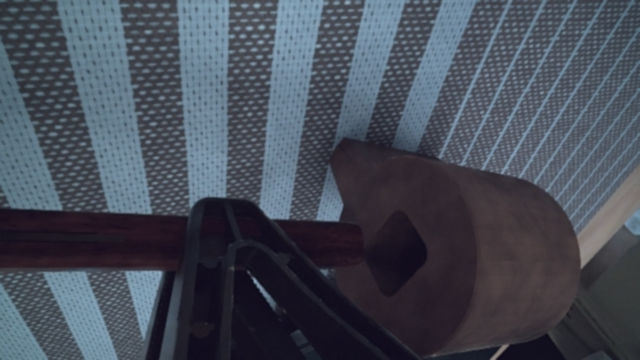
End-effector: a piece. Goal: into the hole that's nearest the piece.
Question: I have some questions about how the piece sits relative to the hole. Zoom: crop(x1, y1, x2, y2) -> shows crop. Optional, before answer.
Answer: crop(270, 160, 440, 330)
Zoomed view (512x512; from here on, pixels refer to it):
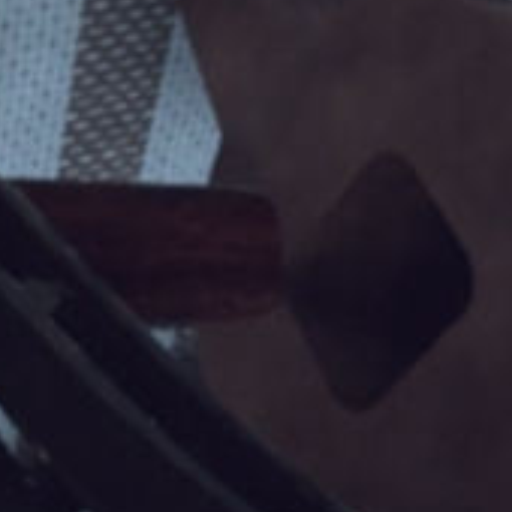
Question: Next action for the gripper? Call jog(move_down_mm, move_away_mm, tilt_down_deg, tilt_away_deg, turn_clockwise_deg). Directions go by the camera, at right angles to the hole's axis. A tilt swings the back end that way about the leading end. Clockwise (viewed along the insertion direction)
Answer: jog(1.5, -7.0, -1, 0, -32)
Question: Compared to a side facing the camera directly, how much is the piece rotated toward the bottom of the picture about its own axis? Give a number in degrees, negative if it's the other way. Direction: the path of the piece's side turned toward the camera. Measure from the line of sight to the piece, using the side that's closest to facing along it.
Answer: -7.5
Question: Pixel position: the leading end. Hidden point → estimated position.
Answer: (238, 260)
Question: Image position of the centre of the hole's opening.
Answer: (371, 281)
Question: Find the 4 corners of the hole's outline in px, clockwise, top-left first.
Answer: (392, 132), (489, 287), (350, 431), (272, 277)
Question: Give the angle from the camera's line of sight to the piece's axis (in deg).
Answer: 50.6
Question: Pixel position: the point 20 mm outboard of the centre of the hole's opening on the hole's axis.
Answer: (187, 276)
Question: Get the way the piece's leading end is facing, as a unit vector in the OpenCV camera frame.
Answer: [0.81, 0.10, 0.58]
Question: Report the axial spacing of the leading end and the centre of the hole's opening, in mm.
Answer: 9
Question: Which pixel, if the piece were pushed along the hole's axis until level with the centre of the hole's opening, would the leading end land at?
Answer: (317, 263)
